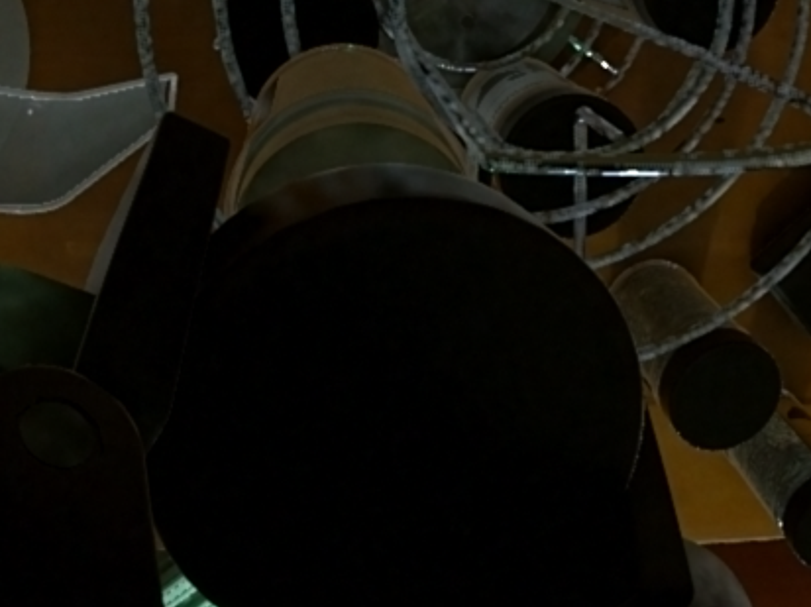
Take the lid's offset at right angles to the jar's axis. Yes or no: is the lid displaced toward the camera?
Yes

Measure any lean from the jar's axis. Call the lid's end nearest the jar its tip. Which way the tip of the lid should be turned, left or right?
It should be turned to the right.

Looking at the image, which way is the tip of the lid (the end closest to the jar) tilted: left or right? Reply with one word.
left
